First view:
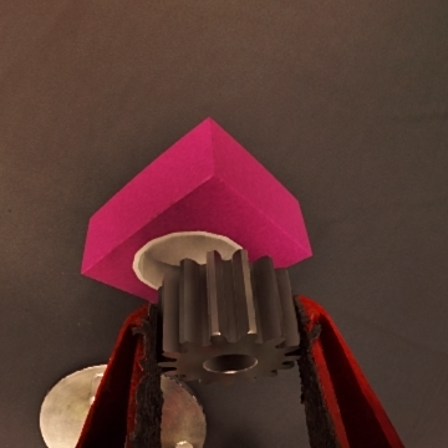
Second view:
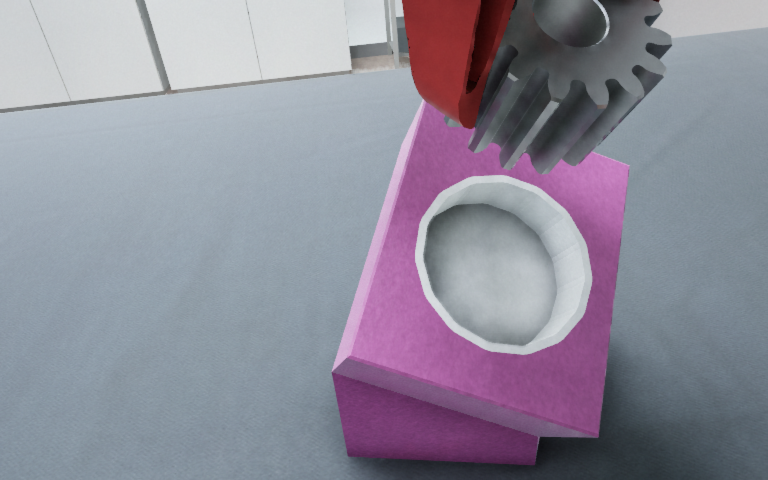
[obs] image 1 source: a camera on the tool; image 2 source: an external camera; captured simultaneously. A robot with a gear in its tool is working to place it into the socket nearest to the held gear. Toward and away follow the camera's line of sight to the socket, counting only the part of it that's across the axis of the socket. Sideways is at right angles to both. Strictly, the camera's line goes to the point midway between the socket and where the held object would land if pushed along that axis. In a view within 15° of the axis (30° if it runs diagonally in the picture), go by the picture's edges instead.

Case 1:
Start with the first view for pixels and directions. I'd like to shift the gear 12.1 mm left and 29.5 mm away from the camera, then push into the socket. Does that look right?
Not yet. Tilt the gear's tail end 4° away from the camera, pivoting on its leading end. Then make that move, and guide it straight in.
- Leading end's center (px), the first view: (224, 289)
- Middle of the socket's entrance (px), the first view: (190, 267)
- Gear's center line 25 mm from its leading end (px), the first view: (230, 363)
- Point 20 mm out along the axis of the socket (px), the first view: (192, 308)
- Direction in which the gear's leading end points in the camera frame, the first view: [-0.06, -0.85, 0.53]
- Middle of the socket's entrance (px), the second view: (506, 259)
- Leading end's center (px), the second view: (520, 96)
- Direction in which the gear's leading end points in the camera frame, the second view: [-0.15, 0.37, 0.92]
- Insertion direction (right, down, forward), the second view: [-0.20, 0.33, 0.92]
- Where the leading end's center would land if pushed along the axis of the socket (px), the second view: (477, 153)
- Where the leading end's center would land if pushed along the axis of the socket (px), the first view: (218, 221)

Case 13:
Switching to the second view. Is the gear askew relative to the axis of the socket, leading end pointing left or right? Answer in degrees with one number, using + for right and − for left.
4

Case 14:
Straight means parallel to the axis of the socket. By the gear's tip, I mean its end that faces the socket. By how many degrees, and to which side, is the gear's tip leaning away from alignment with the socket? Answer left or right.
4 degrees, right
